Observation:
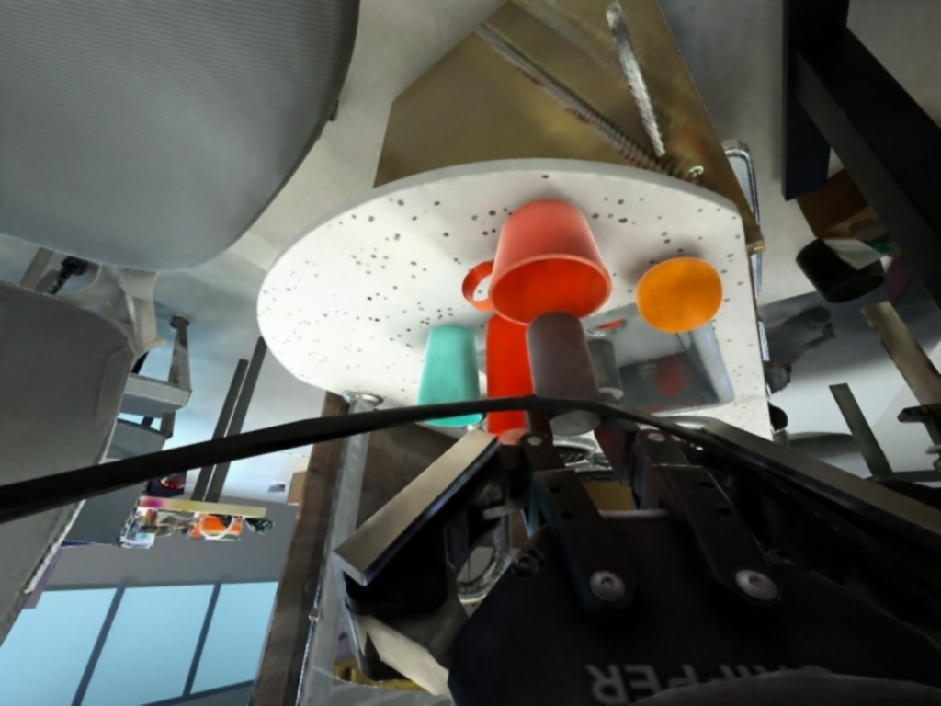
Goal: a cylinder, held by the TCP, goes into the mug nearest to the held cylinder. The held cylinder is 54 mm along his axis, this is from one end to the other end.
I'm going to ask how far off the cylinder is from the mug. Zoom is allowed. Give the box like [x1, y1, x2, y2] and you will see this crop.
[360, 220, 680, 540]
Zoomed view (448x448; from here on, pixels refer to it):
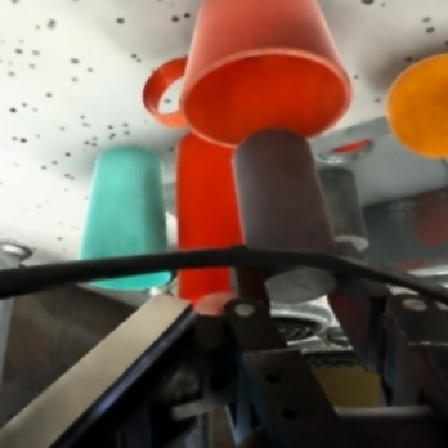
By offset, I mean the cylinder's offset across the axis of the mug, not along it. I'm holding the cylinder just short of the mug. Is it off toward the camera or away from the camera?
It's off away from the camera.
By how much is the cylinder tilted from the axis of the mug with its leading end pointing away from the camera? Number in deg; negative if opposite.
9
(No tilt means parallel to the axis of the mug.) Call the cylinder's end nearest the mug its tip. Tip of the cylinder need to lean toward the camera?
Yes
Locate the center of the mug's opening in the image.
(263, 106)
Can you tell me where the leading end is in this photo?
(269, 149)
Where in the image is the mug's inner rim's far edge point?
(266, 147)
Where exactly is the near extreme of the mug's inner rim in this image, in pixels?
(258, 54)
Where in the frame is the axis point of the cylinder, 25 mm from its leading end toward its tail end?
(281, 206)
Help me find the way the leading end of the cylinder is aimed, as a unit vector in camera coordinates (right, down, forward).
[-0.02, -0.79, 0.61]
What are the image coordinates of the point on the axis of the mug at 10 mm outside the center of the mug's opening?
(264, 131)
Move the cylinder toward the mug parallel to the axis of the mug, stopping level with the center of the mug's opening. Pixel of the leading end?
(267, 126)
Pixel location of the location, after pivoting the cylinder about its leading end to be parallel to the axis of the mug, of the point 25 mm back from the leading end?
(274, 212)
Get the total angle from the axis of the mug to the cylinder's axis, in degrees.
10
